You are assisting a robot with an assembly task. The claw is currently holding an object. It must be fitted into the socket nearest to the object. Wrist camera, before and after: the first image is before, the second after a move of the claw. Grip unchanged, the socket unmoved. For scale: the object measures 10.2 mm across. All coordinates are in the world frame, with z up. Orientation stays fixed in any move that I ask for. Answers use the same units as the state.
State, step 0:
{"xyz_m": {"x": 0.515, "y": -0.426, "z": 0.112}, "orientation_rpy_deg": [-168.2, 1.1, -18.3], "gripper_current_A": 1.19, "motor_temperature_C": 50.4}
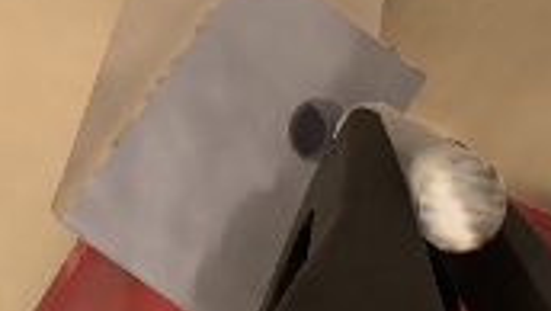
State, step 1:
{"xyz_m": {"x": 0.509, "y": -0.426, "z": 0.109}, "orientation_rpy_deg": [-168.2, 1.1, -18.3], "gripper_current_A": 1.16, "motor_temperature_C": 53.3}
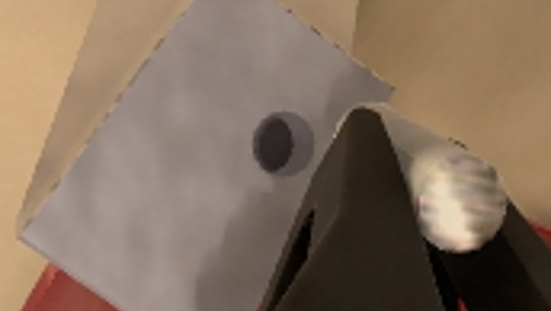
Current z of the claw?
0.109
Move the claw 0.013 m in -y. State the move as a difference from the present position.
{"x": 0.000, "y": -0.013, "z": 0.000}
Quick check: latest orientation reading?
[-168.2, 1.1, -18.3]
